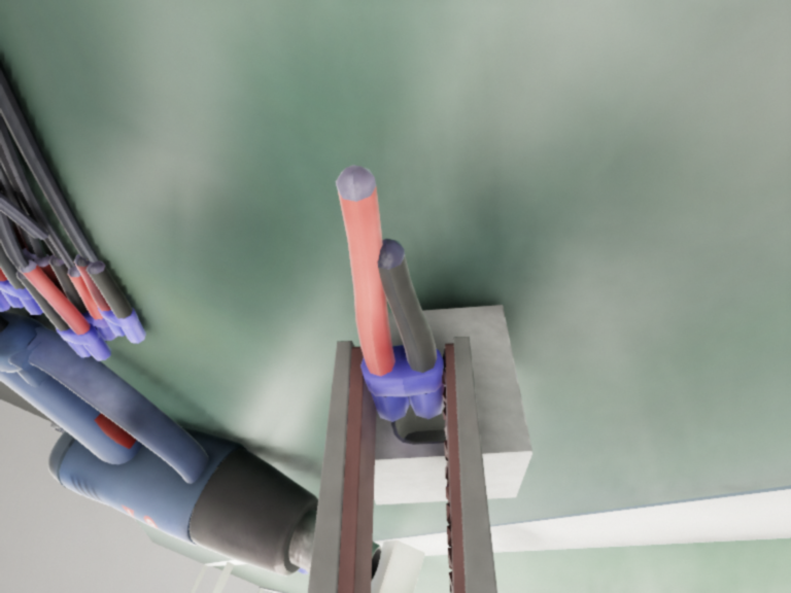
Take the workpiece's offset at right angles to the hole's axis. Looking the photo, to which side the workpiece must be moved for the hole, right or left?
Right
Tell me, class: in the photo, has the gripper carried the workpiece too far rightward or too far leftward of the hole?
It has carried it too far leftward.
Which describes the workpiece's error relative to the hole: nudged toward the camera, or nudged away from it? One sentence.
It's nudged away from the camera.
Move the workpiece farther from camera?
No
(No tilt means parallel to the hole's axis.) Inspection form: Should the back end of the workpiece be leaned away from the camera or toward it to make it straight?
The back end should be leaned 3° away from the camera.
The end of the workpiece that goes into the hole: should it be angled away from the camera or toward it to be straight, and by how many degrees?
Toward the camera, 3°
